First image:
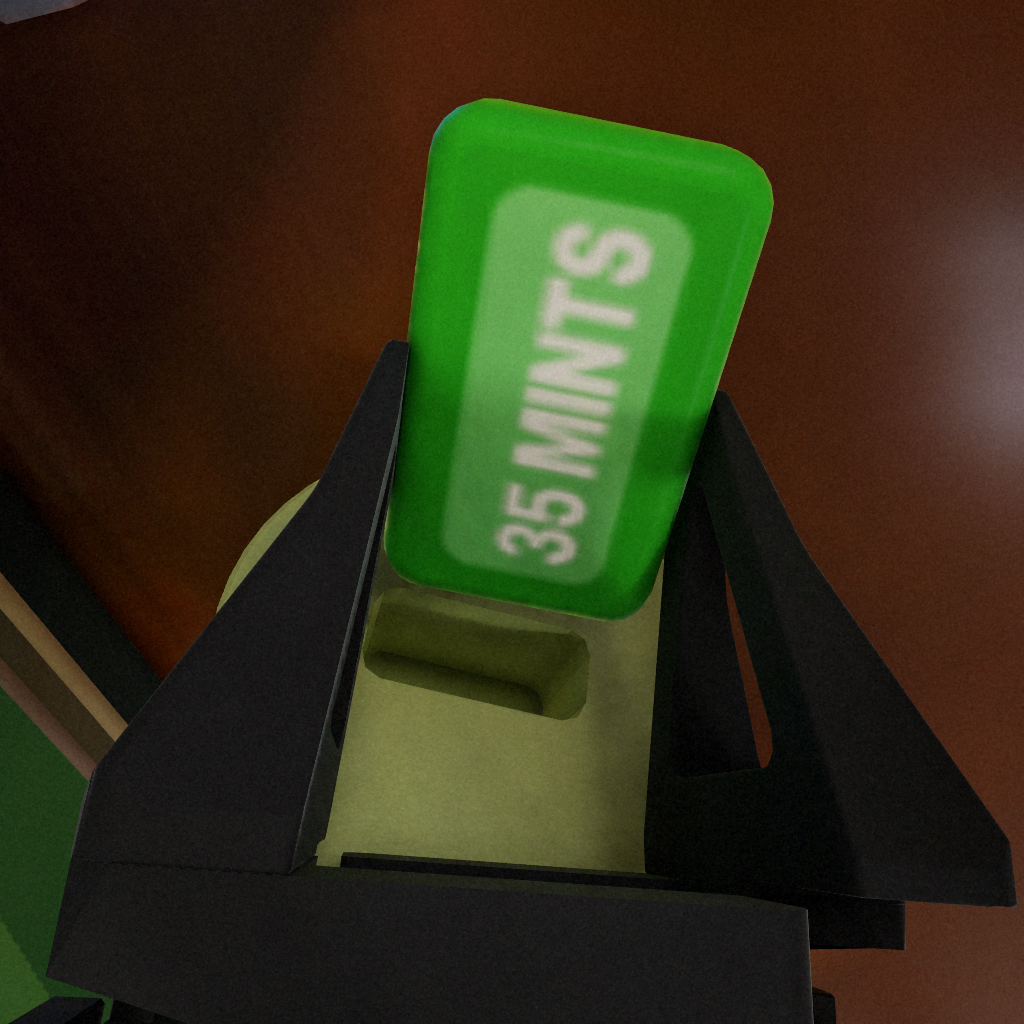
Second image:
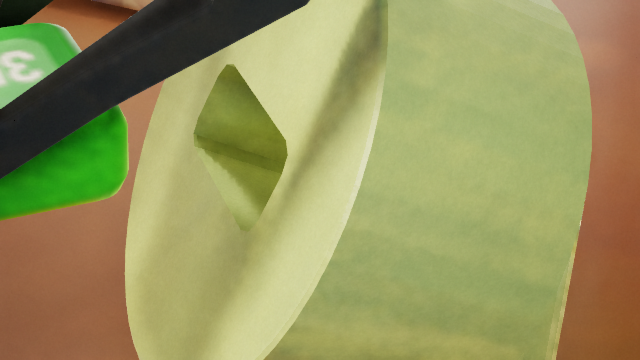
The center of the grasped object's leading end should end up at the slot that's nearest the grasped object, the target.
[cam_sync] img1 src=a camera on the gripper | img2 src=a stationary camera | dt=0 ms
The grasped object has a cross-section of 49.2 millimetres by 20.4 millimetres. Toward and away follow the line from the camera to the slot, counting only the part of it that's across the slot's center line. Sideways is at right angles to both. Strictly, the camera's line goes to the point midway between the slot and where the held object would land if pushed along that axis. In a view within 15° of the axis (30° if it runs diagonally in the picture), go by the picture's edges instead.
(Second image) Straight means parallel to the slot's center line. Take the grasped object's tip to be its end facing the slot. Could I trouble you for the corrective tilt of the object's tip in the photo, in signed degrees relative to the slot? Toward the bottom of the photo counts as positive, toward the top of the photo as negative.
+27°

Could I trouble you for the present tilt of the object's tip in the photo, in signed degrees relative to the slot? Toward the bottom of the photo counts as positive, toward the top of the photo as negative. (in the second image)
-27°

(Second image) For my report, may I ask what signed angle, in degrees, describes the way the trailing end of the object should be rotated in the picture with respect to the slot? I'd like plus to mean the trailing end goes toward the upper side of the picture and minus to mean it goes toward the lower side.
+27°

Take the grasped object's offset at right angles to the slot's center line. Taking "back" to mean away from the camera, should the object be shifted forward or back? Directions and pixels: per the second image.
back

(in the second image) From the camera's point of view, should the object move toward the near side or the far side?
Toward the far side.

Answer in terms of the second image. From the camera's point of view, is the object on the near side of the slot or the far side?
The near side.

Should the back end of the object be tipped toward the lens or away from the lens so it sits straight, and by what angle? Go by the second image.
Toward the lens, 2°

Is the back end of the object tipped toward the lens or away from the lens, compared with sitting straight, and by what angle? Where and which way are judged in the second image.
Away from the lens, 2°

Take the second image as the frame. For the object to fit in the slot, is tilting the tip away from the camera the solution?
Yes
